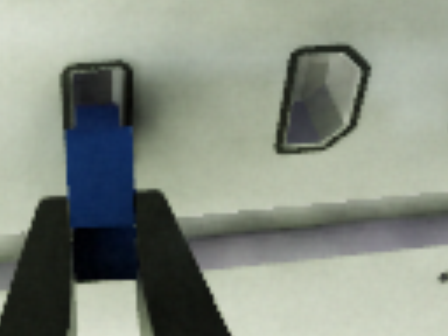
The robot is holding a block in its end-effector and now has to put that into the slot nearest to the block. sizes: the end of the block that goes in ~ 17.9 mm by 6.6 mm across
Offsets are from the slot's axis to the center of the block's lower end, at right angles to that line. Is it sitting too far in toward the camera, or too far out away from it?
Too far out away from it
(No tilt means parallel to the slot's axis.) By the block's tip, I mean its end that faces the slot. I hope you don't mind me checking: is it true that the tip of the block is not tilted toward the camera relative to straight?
Yes
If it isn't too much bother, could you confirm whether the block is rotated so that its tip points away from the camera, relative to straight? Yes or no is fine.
Yes
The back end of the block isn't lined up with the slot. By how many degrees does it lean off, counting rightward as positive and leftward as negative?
-3°
